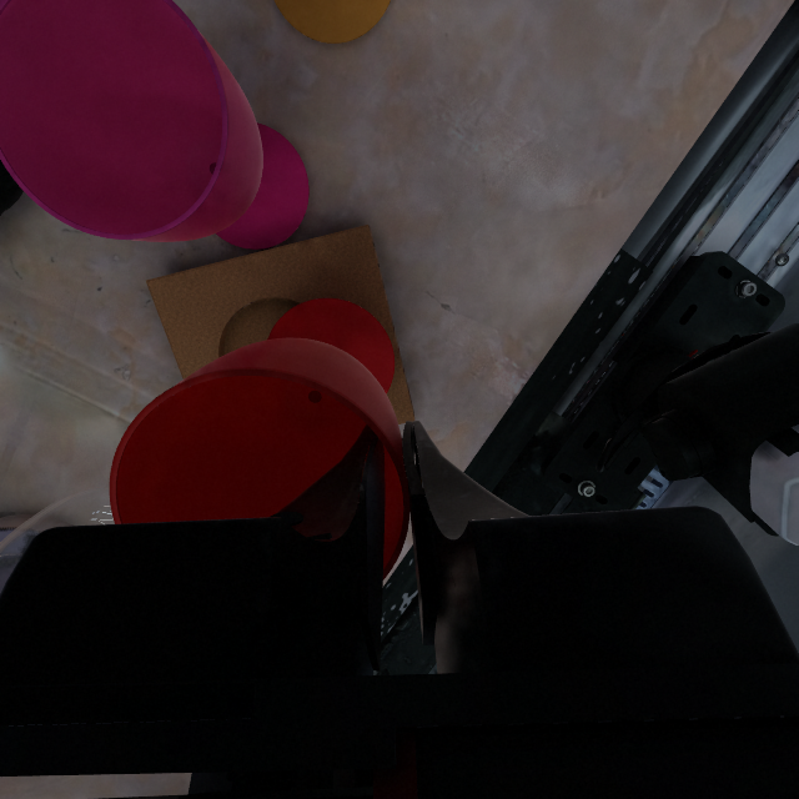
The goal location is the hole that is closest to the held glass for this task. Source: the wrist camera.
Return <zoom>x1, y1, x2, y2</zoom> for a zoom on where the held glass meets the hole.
<zoom>120, 170, 510, 560</zoom>
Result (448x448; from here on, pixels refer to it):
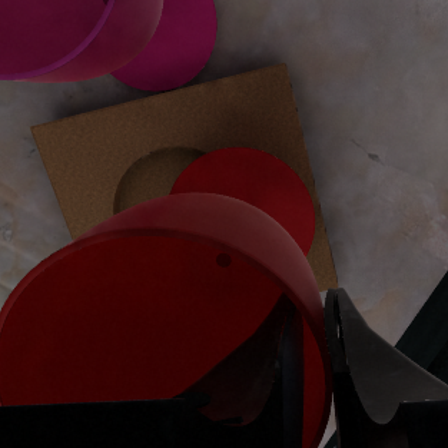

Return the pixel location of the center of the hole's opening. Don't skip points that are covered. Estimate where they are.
(182, 216)

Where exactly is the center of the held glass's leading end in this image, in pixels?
(241, 221)

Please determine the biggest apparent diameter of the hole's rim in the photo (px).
141 px

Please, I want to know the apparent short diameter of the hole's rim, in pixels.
130 px

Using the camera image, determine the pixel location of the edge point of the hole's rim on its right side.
(251, 216)

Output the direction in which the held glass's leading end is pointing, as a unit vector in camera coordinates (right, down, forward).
[-0.03, -0.32, 0.95]

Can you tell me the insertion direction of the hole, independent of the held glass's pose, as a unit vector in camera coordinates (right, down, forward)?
[-0.01, -0.28, 0.96]

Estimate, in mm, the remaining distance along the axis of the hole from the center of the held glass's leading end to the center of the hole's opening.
Can't tell exactly at this size: probably 24 to 58 mm. A closer look would help.

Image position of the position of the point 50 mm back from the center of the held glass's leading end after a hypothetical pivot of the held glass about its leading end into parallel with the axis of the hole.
(226, 245)

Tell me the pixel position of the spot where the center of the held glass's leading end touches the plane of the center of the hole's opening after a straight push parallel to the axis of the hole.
(248, 210)

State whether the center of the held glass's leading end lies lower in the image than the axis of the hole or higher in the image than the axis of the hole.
higher

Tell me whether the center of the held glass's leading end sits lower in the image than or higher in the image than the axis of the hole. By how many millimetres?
higher, 3.4 mm

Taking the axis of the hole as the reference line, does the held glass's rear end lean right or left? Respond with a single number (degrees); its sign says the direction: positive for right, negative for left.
1

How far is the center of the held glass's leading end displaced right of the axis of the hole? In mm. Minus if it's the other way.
39.5

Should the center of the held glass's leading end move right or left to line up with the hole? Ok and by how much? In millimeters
left, 39.5 mm

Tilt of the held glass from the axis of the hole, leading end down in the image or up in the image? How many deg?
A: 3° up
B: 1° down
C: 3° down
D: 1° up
A
